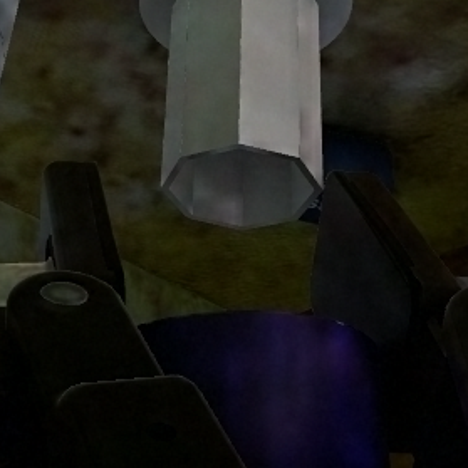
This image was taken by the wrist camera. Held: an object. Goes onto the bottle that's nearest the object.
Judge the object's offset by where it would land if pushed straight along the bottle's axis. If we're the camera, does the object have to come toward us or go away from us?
away from us
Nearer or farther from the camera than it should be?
nearer
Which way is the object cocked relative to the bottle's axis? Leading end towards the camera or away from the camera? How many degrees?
7 degrees towards
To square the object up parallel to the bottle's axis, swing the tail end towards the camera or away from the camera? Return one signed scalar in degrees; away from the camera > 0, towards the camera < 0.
-7
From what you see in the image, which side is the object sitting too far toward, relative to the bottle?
The left
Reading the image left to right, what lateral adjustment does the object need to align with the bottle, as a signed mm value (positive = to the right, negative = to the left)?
+0.7 mm
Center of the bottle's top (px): (241, 189)
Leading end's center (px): (232, 357)
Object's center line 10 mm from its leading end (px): (237, 436)
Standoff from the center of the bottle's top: 32.9 mm
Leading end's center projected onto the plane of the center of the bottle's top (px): (237, 142)
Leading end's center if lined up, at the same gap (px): (237, 396)
